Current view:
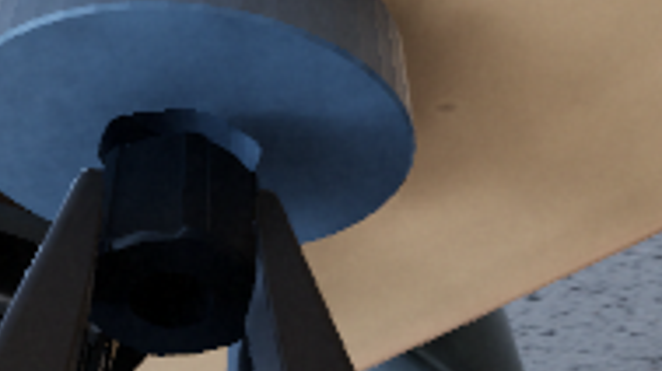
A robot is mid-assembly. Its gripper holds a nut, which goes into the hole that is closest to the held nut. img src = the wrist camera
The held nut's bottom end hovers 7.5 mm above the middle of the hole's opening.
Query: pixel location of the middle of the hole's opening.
(177, 154)
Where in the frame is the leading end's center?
(176, 189)
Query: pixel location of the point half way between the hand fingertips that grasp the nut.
(174, 204)
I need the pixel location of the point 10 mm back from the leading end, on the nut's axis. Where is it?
(173, 255)
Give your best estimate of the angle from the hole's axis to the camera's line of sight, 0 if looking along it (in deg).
60
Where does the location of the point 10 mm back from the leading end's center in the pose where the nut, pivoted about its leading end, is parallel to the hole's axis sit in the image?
(168, 268)
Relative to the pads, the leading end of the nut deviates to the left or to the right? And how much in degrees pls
0°
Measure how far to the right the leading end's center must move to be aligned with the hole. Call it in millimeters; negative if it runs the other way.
-0.2
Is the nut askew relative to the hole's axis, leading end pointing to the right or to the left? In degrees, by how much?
2° left
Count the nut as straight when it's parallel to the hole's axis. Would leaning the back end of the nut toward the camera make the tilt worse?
Yes
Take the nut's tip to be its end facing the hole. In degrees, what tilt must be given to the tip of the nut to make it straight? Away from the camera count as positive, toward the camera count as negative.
-16°
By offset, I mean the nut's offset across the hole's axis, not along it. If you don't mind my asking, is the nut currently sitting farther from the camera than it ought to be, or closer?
closer
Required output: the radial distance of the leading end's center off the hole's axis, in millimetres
4.6
